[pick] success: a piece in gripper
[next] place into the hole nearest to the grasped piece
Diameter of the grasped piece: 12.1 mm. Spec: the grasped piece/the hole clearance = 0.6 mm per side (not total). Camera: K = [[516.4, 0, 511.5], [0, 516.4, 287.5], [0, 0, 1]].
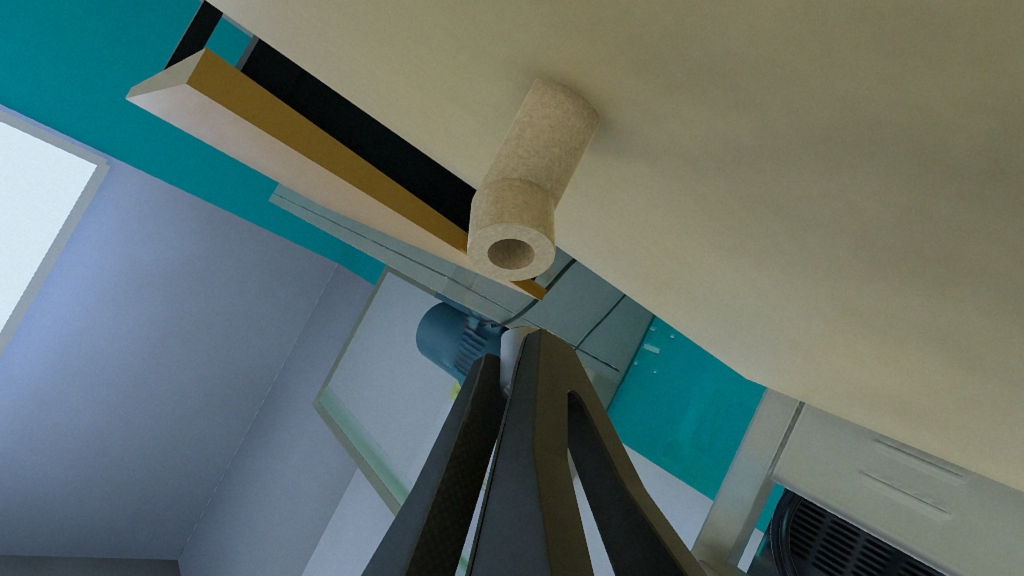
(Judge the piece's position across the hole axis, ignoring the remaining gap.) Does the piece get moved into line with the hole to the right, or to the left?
left

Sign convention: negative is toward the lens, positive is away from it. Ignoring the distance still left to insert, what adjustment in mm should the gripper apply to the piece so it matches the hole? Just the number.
1
